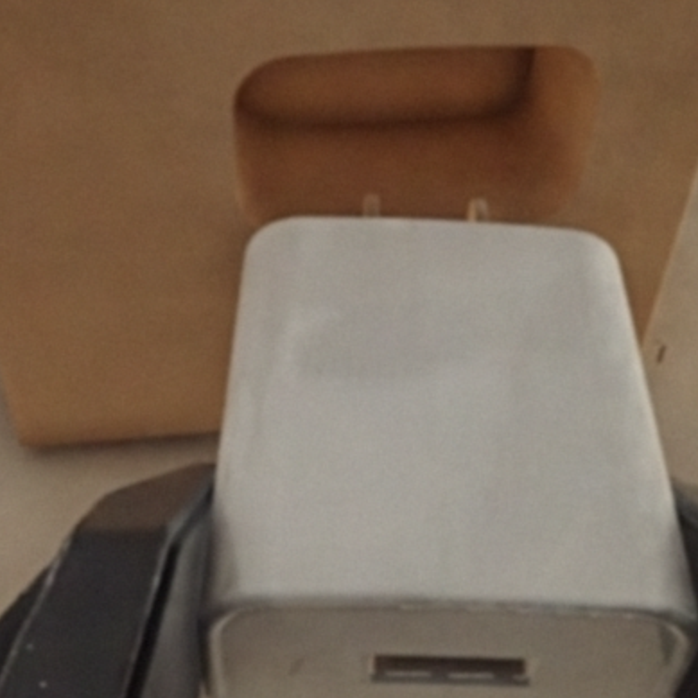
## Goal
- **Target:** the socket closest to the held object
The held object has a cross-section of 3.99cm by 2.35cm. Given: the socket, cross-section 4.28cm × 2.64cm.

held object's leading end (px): (423, 209)
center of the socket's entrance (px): (416, 147)
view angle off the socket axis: 37°
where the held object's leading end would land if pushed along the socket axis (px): (419, 195)
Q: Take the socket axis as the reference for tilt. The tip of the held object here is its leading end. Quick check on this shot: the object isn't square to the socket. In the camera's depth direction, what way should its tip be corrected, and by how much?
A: Toward the camera, 2°
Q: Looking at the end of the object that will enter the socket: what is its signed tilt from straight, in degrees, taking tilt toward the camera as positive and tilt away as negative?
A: -2°
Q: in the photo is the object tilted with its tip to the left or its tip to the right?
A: right
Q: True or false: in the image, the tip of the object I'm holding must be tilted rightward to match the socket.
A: False
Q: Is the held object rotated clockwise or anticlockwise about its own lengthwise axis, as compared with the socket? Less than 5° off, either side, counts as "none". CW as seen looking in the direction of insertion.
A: none
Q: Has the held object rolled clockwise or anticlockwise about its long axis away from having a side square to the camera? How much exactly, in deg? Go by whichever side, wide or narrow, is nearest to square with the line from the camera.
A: 7° clockwise
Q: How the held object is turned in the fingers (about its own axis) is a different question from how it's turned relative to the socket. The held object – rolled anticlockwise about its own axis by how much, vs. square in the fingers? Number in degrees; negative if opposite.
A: 0
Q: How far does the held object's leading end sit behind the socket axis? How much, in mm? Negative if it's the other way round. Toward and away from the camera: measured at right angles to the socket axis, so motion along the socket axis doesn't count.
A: 7.1
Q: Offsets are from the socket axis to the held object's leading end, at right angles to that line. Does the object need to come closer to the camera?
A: Yes.
